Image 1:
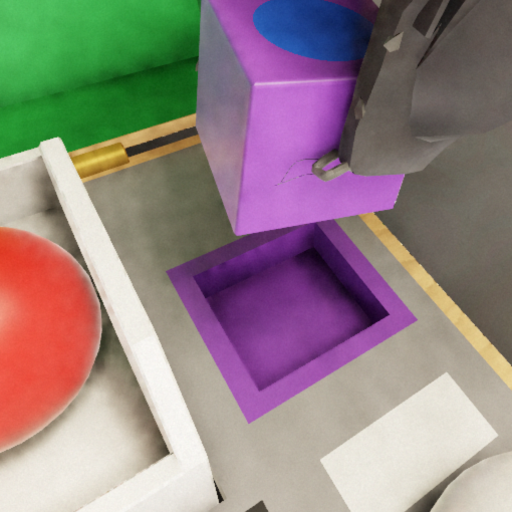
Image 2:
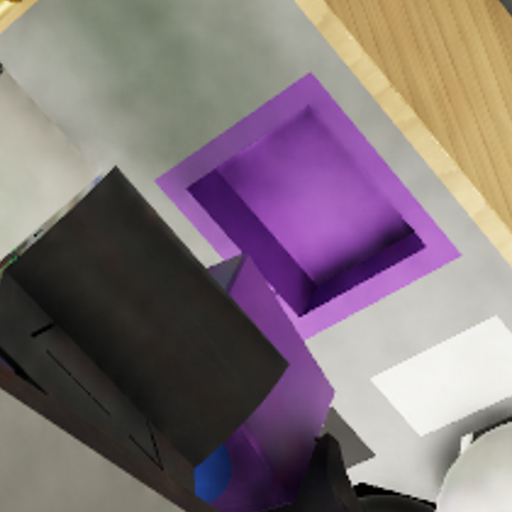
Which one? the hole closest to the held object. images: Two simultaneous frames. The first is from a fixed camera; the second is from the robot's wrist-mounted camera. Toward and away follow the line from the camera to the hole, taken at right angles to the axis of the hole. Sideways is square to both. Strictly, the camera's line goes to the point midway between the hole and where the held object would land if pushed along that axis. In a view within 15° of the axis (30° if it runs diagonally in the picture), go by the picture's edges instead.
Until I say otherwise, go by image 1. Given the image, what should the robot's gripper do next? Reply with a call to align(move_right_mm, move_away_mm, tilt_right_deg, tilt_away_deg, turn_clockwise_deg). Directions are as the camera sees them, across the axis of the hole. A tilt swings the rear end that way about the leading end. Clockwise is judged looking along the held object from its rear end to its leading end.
align(-0.3, 0.0, -8, -3, -10)

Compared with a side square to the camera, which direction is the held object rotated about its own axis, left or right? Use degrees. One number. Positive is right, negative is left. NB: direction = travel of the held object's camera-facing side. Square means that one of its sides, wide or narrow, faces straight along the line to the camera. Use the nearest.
25.6

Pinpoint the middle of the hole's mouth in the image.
(291, 295)

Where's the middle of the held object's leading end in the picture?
(292, 168)

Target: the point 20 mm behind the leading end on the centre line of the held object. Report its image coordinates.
(315, 41)

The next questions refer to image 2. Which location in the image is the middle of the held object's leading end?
(220, 350)

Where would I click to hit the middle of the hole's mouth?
(304, 217)

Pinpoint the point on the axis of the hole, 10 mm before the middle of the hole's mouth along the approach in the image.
(278, 257)

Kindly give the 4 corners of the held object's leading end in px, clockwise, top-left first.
(102, 308), (248, 248), (339, 392), (194, 442)

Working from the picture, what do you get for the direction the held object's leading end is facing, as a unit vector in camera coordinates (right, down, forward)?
[0.25, -0.57, 0.79]

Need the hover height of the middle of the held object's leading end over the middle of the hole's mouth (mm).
30.9 mm

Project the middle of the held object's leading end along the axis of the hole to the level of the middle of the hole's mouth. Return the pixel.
(306, 217)

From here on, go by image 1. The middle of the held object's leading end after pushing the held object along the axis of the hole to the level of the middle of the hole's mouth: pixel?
(292, 295)

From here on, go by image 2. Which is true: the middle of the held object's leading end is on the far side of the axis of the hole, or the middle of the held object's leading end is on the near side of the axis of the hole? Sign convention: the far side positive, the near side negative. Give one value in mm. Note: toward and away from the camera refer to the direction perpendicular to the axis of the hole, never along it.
-0.2

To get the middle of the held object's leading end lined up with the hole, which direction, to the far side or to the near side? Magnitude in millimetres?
far side, 0.2 mm

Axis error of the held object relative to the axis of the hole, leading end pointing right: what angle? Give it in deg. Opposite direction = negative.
-4.2

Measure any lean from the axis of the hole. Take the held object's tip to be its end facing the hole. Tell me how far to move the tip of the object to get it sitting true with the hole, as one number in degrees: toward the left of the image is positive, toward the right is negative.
-4.2°
